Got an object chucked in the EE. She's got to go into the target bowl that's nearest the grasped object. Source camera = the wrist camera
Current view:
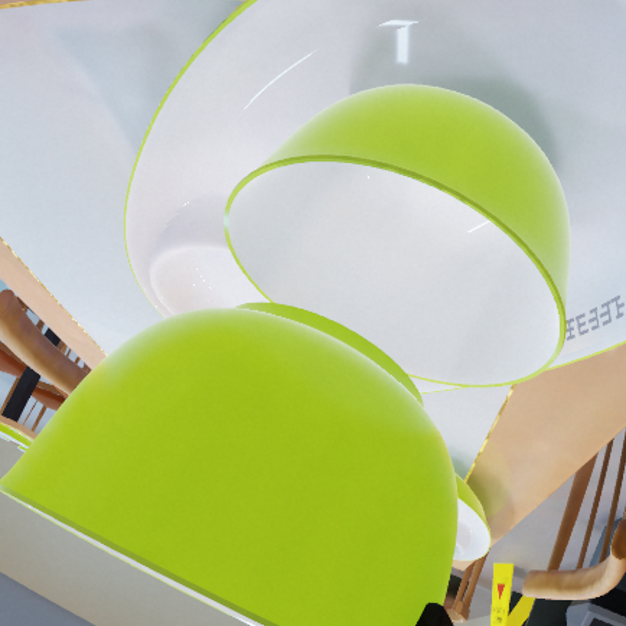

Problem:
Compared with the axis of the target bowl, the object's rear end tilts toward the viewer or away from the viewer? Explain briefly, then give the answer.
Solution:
If it were straight, the object would be seen about 69° from end-on
It's seen about 66° from end-on
Its rear end leans 69 - 66 = 3° toward the viewer, so its leading end points away from the viewer
Answer: toward

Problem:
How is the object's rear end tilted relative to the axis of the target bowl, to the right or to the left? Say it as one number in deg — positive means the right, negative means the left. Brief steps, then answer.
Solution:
Leading end at (319,375)
50 mm back along its center line: (233,542)
If it were straight, that would be at (240,547)
The difference has a component of 8.8 px to the left
At about 4.01 px/mm, that's 8.8 / 4.01 = 2.2 mm
Its rear end leans asin(2.2 / 50) = 3° that way, so its leading end points to the right
Answer: -3

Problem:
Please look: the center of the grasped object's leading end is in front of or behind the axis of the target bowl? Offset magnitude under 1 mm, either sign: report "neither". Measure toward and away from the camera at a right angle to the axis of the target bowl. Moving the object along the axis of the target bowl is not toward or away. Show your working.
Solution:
Leading end at (319,375), target bowl at (386,291)
Gap along the axis ≈ 40.5 mm
Pushed straight in, it lands at (375,260)
Its miss has a component of 23.7 px toward the viewer
Scale that way ≈ 1.69 px/mm
Offset = 23.7 / 1.69 = 14.0 mm
Answer: in front

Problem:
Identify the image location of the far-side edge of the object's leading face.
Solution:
(304,412)

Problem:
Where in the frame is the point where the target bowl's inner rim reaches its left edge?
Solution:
(227,223)

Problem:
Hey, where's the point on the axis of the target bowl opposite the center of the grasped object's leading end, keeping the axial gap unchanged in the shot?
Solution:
(334,401)
